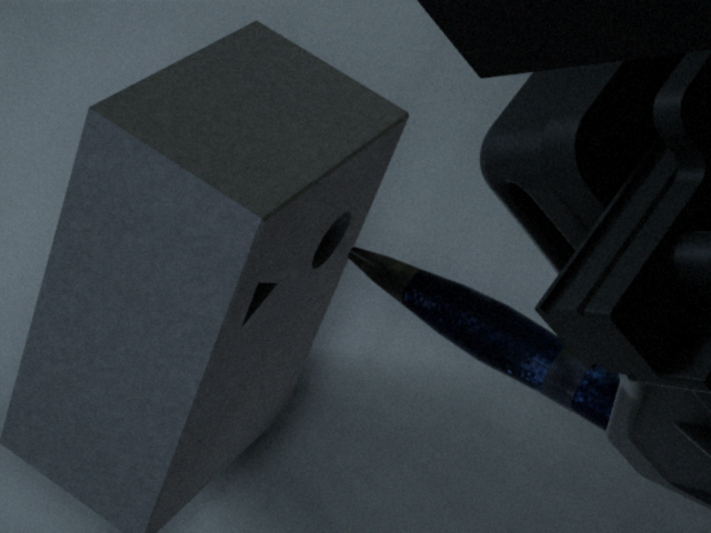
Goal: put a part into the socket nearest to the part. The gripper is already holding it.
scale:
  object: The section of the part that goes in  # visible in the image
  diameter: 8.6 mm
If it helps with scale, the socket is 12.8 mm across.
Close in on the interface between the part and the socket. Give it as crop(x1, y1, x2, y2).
crop(280, 140, 520, 380)
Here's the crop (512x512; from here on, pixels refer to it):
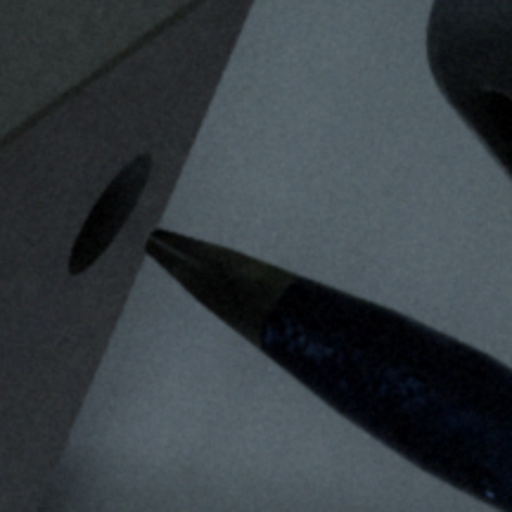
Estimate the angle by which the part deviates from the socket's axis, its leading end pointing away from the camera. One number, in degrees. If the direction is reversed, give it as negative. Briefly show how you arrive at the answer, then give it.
If it were straight, the part would be seen about 77° from end-on
It's seen about 69° from end-on
Its back end leans 77 - 69 = 8° closer to the camera, so its leading end points farther from the camera
Answer: 8
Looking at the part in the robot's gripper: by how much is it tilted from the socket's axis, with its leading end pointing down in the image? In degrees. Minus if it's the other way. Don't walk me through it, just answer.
3
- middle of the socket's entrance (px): [110, 214]
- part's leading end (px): [152, 240]
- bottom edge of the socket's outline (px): [71, 274]
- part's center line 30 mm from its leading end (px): [436, 401]
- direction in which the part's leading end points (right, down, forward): [-0.81, -0.47, 0.35]
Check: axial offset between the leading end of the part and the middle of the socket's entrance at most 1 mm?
no
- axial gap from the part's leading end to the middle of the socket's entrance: 4.5 mm
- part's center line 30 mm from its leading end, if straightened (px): [435, 421]
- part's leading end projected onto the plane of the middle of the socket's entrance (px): [111, 213]
